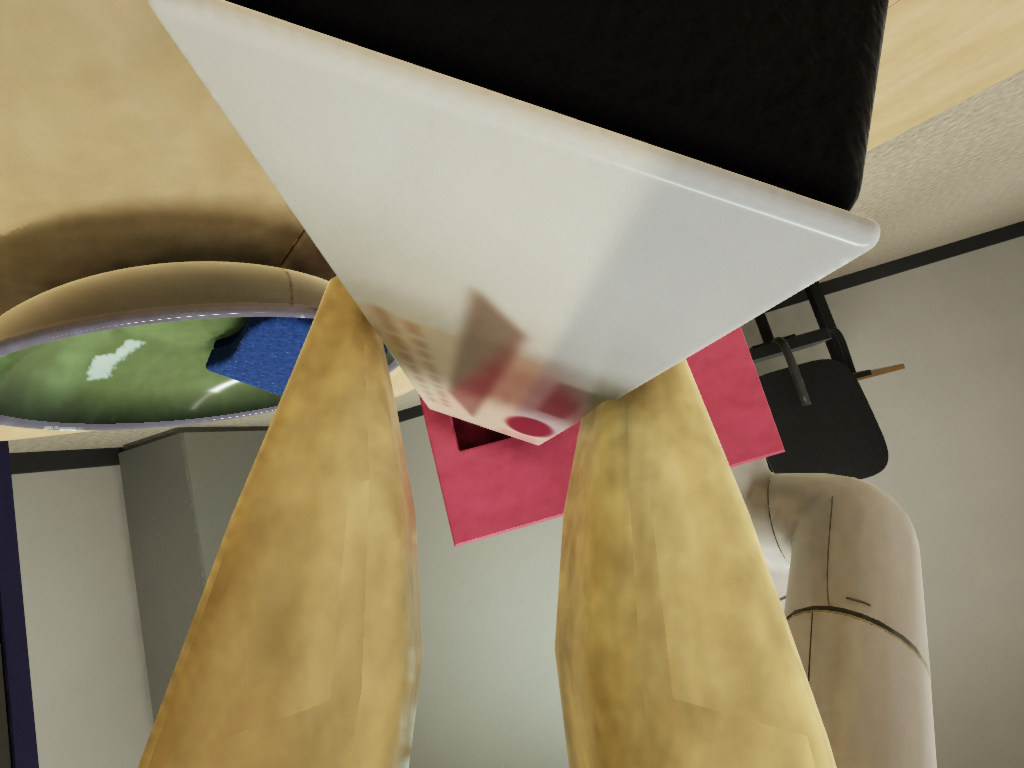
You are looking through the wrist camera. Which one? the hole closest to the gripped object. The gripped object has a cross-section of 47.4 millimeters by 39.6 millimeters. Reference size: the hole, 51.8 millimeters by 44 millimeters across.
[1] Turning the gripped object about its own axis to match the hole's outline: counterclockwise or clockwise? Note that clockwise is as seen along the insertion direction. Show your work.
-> Across its leading end, its midline runs from (444, 364) to (553, 401)
Matched to the hole, that would run from (442, 396) to (553, 369)
So it's rolled about 33° clockwise
Final answer: Counterclockwise
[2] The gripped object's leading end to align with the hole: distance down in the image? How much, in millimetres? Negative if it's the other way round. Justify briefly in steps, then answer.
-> Leading end at (499, 383), hole at (505, 384)
Gap along the axis ≈ 3.9 mm
Pushed straight in, it lands at (498, 384)
Its miss has a component of 0.2 px up in the image
Scale that way ≈ 2.33 px/mm
Offset = 0.2 / 2.33 = 0.1 mm
Final answer: 0.1
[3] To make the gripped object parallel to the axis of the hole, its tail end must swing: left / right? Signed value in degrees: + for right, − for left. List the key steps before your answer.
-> Leading end at (499, 383)
50 mm back along its center line: (506, 345)
If it were straight, that would be at (504, 355)
The difference has a component of 1.7 px right
At about 3.34 px/mm, that's 1.7 / 3.34 = 0.5 mm
Its tail end leans asin(0.5 / 50) = 1° that way, so its leading end points left
Final answer: -1
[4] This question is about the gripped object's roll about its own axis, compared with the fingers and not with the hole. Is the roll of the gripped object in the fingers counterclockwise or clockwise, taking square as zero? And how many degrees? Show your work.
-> Across its leading end, its midline runs from (444, 364) to (553, 401)
Square in the fingers, that would run from (441, 382) to (555, 383)
So it's rolled about 18° clockwise
Final answer: Clockwise, 18°
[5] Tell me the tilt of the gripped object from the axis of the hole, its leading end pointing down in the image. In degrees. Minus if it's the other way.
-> 3
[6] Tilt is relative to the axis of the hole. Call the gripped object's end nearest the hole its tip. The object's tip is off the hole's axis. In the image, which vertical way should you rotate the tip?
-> Up
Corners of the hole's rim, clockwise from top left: (433, 350), (550, 322), (578, 419), (458, 451)
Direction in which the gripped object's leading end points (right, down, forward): [-0.07, 0.22, 0.97]
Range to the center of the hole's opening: 18.0 cm
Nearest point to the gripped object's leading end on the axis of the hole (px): (506, 383)
